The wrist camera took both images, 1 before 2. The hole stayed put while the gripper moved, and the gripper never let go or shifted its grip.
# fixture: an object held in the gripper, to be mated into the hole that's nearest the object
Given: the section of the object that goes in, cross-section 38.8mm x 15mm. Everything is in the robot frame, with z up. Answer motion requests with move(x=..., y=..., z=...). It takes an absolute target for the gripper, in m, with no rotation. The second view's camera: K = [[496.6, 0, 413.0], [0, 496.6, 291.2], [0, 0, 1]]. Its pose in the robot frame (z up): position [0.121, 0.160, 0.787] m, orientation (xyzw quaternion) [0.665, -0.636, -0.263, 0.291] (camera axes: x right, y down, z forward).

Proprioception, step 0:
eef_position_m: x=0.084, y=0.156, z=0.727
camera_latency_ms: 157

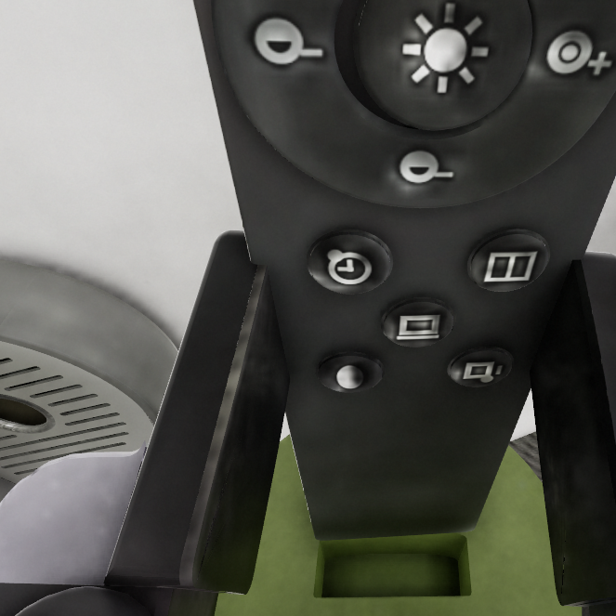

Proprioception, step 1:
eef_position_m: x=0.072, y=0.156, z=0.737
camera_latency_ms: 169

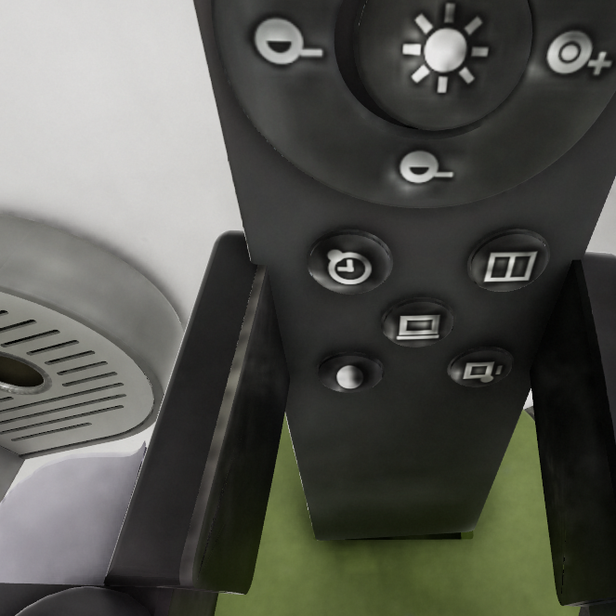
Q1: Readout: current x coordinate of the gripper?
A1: 0.072 m
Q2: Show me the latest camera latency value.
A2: 169 ms
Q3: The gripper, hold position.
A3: move(x=0.072, y=0.156, z=0.737)
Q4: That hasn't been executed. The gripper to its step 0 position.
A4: move(x=0.084, y=0.156, z=0.727)
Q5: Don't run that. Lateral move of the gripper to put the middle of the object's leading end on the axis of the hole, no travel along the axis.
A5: move(x=0.072, y=0.156, z=0.737)
